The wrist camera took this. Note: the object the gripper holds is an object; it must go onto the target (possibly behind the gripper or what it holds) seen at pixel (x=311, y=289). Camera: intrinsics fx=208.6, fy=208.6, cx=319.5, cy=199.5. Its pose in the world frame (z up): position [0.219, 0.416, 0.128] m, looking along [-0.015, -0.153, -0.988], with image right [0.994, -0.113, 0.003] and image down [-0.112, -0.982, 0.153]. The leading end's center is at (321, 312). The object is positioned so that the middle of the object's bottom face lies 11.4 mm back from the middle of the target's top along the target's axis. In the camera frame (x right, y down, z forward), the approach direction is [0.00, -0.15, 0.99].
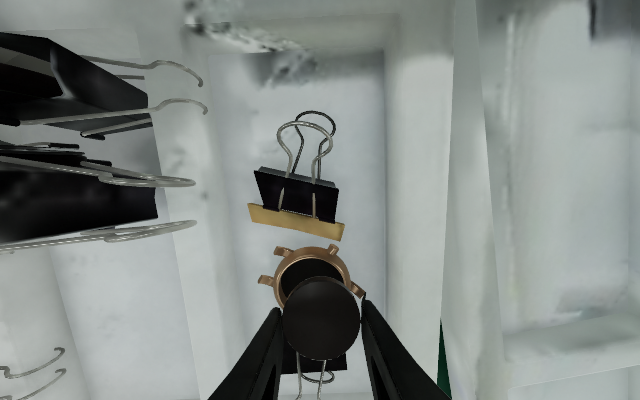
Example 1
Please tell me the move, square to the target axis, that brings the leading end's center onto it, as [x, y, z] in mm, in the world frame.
[-4.2, 5.0, 0.0]

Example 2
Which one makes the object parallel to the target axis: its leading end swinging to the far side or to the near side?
Near side

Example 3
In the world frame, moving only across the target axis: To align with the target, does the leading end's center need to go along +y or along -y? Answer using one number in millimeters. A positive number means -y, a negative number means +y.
-5.0

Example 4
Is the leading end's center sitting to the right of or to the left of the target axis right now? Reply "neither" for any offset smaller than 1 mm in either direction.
Right

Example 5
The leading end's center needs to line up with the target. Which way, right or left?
Left

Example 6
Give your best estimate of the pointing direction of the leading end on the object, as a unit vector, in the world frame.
[-0.01, -0.19, -0.98]

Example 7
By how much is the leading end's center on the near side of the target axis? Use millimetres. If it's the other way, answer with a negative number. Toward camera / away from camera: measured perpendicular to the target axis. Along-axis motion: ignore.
-4.4

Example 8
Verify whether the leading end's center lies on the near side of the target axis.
No

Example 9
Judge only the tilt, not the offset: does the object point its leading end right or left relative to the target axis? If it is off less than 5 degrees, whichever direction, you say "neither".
neither

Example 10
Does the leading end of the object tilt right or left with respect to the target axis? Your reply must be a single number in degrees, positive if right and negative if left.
1

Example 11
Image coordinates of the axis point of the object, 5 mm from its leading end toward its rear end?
(321, 318)

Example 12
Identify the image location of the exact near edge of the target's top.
(312, 253)

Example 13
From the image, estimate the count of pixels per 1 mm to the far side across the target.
1.8

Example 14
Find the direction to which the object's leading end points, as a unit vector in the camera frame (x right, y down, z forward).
[0.01, 0.04, 1.00]

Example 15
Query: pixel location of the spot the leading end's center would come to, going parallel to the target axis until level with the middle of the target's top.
(320, 297)

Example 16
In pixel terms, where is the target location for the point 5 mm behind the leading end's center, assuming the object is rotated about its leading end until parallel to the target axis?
(321, 320)
